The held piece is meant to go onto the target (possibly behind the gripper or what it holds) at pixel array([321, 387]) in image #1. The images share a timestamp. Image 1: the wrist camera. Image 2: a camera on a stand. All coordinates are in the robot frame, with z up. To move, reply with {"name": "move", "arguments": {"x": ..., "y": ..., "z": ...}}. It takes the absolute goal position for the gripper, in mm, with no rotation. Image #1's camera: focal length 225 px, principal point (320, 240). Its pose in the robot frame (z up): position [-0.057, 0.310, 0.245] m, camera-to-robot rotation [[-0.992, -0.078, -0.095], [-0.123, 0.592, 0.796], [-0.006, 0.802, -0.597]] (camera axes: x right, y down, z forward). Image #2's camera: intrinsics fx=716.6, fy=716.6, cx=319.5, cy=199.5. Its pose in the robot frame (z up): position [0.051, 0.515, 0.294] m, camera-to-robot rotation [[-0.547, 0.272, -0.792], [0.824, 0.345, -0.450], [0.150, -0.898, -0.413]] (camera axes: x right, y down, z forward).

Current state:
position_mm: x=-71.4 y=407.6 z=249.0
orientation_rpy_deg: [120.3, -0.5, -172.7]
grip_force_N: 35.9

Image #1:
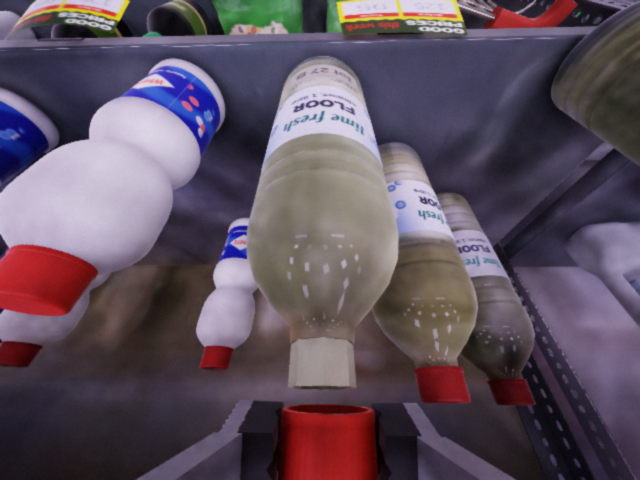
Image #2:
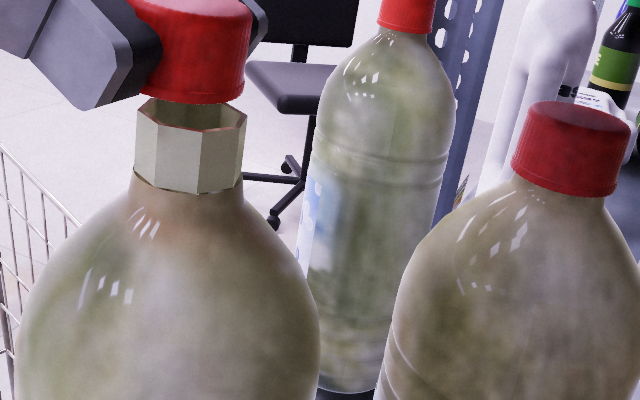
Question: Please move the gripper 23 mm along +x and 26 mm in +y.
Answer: {"name": "move", "arguments": {"x": -48.4, "y": 433.6, "z": 249.0}}
